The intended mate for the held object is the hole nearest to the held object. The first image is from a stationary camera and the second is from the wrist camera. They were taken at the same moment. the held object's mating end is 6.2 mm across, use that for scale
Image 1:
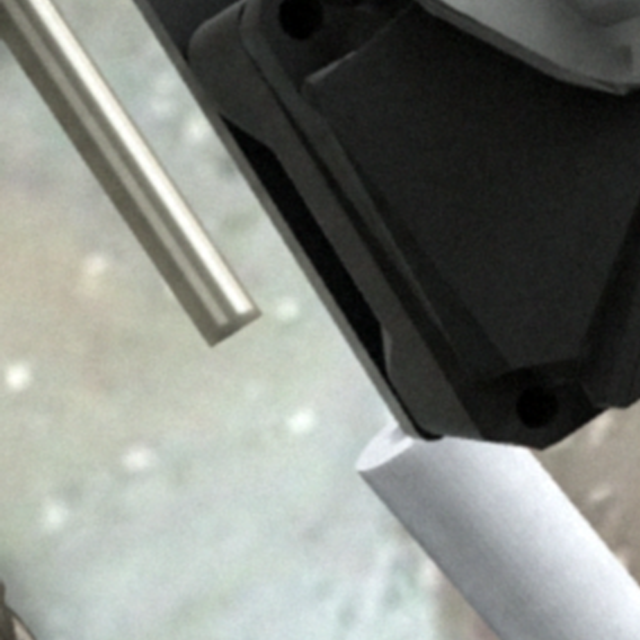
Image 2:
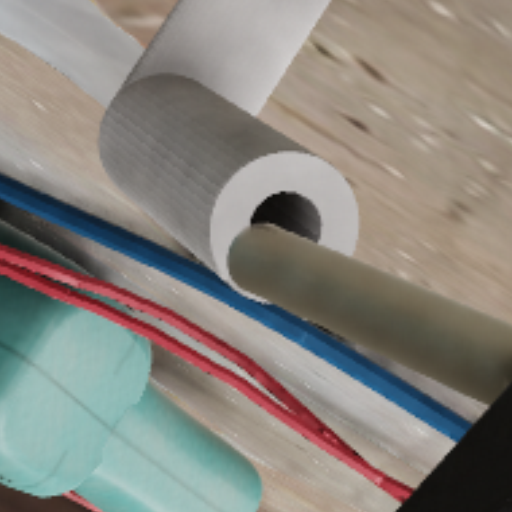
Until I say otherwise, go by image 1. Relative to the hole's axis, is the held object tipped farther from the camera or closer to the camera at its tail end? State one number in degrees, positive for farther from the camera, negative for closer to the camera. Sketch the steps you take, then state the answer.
If it were straight, the held object would be seen about 81° from end-on
It's seen about 90° from end-on
Its tail end leans 90 - 81 = 9° farther from the camera, so its leading end points closer to the camera
So: 9

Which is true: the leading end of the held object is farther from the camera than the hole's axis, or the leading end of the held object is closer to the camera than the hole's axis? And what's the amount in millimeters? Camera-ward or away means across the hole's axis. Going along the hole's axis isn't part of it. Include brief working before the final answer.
Image 1: leading end at (237, 331), hole at (412, 423)
Image 2: leading end at (259, 257), hole at (285, 228)
Let g be the gap along the axis, d the offset away from image 1's camera, and s the offset to the right in image 1
s ≈ -7.6 mm
In image 1 it looks 17.6 mm out along the axis: 0.98 g + 0.22 d = 17.6
In image 2 it looks 3.4 mm across the axis (down is positive): -0.98 d + 0.19 s = 3.4
Solving: g = 19.1 mm, d = -4.9 mm
So: 4.9 mm closer

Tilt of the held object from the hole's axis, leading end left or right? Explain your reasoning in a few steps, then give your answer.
Leading end at (237, 331)
30 mm back along its center line: (57, 64)
If it were straight, that would be at (26, 83)
The difference has a component of 35.5 px right
At about 10.61 px/mm, that's 35.5 / 10.61 = 3.3 mm
Its tail end leans asin(3.3 / 30) = 6° that way, so its leading end points left
So: Left

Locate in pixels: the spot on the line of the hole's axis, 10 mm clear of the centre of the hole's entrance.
(350, 348)

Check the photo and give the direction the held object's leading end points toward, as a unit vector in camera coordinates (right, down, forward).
[0.53, 0.82, 0.22]

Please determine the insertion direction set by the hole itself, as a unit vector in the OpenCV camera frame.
[0.58, 0.72, 0.37]

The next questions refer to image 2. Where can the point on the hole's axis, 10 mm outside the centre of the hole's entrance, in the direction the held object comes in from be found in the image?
(319, 253)

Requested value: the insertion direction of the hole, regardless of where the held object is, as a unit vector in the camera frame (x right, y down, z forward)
[-0.43, -0.29, 0.86]

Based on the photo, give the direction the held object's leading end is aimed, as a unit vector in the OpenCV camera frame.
[-0.59, -0.26, 0.77]

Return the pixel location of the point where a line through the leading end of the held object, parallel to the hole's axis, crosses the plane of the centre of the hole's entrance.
(196, 208)

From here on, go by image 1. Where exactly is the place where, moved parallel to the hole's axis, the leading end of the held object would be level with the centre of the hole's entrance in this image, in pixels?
(361, 478)
